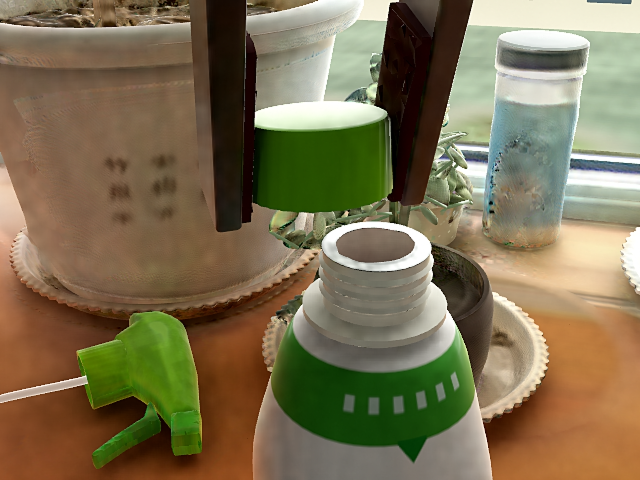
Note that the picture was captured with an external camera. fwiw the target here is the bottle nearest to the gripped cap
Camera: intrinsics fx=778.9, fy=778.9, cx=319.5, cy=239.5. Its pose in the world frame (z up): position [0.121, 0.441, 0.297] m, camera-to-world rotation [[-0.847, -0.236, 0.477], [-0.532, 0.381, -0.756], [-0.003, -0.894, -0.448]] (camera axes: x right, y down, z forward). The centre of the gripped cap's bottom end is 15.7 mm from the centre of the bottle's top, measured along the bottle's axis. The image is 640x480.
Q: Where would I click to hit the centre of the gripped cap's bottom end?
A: [319, 189]
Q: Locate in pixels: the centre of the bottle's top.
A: [376, 244]
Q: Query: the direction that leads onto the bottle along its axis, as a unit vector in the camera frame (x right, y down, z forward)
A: [0.00, 0.89, 0.45]
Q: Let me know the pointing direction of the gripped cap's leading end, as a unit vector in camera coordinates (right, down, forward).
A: [0.04, 0.94, 0.35]
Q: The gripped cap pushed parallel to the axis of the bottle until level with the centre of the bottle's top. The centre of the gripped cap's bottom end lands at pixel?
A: [319, 254]
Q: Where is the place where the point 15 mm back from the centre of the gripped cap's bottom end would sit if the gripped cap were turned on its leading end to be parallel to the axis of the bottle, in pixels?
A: [319, 122]
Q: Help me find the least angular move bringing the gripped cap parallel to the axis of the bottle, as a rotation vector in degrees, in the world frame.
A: [-4, -5, 0]
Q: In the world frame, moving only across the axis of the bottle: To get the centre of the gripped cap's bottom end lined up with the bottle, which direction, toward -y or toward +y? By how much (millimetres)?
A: -y, 10.7 mm
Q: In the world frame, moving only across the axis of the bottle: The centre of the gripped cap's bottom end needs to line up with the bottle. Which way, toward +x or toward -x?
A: -x
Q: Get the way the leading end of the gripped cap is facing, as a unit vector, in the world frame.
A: [-0.09, 0.07, -0.99]
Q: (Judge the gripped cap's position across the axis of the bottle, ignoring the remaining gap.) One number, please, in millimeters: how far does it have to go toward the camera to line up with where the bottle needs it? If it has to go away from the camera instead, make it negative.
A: -4.9 mm
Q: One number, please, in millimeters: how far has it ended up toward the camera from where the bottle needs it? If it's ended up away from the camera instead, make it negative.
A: +4.9 mm
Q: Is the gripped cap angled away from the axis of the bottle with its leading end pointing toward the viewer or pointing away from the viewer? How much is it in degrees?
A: toward, 6 deg
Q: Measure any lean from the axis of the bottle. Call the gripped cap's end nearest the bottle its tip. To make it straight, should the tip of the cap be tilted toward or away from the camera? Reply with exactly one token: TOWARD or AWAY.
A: AWAY
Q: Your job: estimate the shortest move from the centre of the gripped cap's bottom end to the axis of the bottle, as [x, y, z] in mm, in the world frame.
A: [-8.6, -10.7, 0.0]
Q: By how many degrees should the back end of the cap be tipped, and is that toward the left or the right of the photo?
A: 2°, toward the right.
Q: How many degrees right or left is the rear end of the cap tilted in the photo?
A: 2° left.
